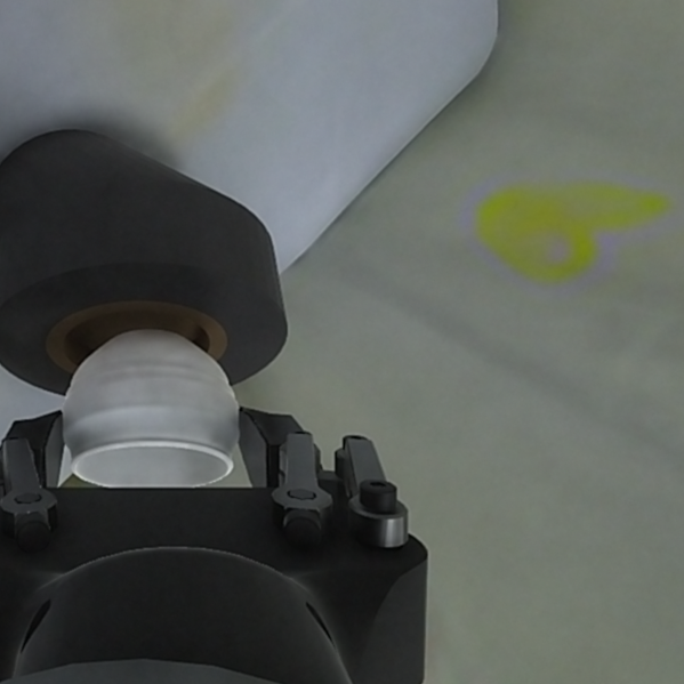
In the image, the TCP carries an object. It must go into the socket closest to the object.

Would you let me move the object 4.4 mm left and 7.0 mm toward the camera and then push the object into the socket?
Not yet. That move goes the wrong way. Move the object 4.4 mm left and 7.0 mm away from the camera. Then guide it straight in.

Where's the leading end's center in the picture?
(147, 348)

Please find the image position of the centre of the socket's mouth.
(136, 347)

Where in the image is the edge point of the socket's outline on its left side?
(62, 349)

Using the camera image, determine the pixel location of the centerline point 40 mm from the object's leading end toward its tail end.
(150, 455)

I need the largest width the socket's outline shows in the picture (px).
147 px

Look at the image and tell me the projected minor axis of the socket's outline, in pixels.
68 px

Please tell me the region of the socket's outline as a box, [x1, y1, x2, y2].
[63, 310, 210, 378]

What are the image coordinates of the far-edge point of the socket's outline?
(137, 378)

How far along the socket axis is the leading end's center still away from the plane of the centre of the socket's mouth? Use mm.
4.0 mm

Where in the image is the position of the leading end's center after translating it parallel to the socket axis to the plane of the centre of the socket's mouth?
(147, 338)

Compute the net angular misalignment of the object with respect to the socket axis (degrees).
1°
